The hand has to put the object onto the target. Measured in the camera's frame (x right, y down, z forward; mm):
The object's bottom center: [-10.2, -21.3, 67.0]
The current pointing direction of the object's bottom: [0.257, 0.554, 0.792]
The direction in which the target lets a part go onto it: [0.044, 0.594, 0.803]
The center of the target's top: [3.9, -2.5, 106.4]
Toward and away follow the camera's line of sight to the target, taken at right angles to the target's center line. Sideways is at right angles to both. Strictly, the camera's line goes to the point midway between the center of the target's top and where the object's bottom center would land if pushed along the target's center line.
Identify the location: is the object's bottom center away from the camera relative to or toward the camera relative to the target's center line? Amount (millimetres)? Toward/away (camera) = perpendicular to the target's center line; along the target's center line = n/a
Toward, 7 mm
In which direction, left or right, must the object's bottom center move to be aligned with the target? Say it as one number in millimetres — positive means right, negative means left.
+13
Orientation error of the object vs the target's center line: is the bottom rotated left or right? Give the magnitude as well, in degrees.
Right, 12 deg
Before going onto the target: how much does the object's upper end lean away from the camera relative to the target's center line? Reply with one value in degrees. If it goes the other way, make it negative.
0
